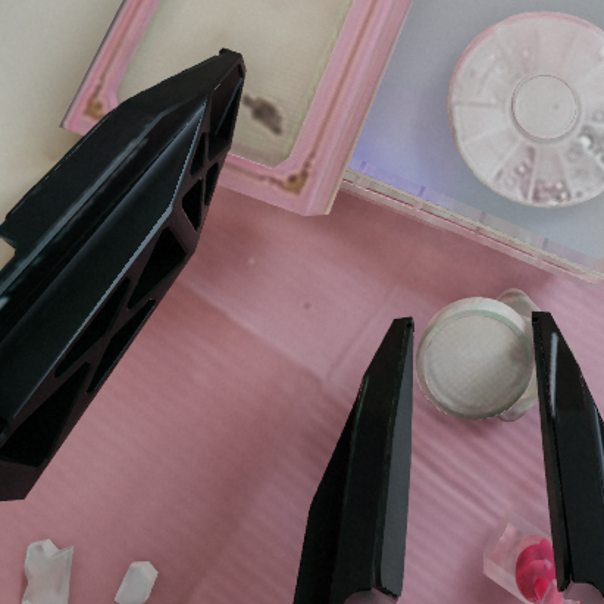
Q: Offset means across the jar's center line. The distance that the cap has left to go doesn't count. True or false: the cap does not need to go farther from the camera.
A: False
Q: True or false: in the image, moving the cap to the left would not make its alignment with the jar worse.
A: False
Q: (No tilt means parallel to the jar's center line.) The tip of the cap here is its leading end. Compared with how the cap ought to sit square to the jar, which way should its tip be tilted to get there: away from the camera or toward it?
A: Away from the camera
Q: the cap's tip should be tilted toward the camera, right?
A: no
